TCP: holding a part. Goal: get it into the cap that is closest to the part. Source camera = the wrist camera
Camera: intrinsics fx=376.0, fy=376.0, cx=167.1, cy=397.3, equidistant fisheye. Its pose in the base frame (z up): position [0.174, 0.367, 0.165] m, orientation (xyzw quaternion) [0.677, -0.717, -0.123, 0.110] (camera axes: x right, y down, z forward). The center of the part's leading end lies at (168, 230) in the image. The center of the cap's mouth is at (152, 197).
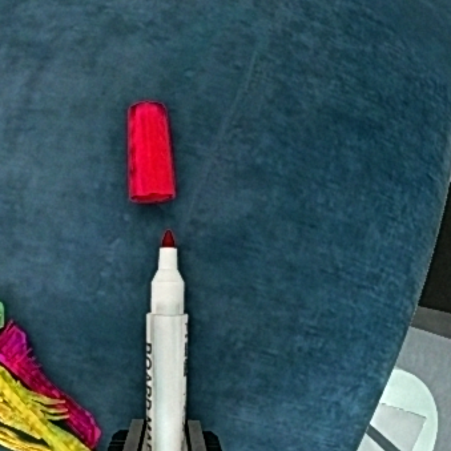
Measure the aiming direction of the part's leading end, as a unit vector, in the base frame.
[1.00, -0.07, -0.03]
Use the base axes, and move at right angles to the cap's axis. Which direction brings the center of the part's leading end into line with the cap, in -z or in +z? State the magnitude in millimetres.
Can't tell exactly from this view: somewhere between 8 mm -z and 3 mm +z. A closer look or another angle would help.
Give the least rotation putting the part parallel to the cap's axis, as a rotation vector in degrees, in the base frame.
[0, -2, 4]
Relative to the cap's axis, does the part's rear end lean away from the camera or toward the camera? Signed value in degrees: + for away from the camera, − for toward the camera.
-1.6
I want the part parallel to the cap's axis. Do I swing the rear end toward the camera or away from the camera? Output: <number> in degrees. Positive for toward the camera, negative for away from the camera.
-1.6
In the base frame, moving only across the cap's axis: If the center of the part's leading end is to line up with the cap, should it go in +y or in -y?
+y
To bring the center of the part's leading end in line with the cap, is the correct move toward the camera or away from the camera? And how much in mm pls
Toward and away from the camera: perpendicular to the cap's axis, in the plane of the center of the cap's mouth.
Unclear from this view: probably between 3 mm toward and 8 mm away. I'd look again from closer, or from another side.
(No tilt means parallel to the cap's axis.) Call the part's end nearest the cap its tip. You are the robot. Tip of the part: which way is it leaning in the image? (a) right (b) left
a
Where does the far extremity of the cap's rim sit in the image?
(153, 200)
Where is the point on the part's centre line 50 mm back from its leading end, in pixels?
(166, 360)
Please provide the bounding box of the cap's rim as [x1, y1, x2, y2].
[135, 194, 169, 201]
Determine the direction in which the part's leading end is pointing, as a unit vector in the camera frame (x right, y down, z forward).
[0.01, -0.95, -0.30]
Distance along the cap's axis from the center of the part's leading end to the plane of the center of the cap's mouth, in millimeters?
14 mm
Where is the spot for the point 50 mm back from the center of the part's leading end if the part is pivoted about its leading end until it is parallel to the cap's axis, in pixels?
(175, 359)
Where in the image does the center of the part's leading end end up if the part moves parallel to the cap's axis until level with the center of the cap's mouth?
(166, 196)
